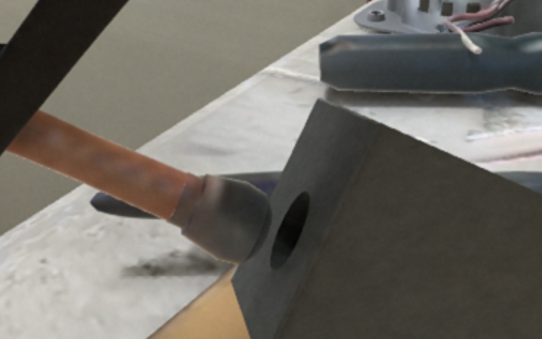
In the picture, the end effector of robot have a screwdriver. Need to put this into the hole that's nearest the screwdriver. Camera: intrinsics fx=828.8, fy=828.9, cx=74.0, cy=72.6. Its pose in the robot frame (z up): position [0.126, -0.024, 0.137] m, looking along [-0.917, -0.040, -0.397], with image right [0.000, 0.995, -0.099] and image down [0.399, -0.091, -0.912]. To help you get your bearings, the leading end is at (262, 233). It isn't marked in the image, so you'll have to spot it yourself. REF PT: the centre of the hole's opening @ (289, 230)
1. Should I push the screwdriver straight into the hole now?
No. Shift the screwdriver 2.3 mm toward the top of the picture. Then slide it straight in.
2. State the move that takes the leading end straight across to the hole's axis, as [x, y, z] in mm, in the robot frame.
[-1.3, 1.1, 1.6]
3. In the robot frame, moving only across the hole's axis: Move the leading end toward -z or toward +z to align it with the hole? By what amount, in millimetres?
+z, 1.6 mm
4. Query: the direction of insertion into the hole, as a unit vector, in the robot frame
[0.21, 0.87, -0.44]
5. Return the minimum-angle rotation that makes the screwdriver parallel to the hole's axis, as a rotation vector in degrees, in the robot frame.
[-1, 0, -1]
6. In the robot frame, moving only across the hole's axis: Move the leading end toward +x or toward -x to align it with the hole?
-x
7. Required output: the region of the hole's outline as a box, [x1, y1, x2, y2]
[270, 191, 309, 270]
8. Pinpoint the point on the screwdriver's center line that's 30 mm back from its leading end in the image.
(98, 162)
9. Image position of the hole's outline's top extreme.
(306, 191)
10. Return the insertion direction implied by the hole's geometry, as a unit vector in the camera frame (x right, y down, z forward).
[0.91, 0.41, -0.05]
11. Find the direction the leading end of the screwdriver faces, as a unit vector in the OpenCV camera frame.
[0.92, 0.39, -0.05]
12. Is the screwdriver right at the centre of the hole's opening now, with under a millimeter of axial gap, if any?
No
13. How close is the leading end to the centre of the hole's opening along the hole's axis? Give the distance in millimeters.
4.1 mm
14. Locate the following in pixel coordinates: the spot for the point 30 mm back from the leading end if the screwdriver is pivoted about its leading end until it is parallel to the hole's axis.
(99, 159)
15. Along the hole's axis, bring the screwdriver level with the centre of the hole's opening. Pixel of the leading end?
(284, 243)
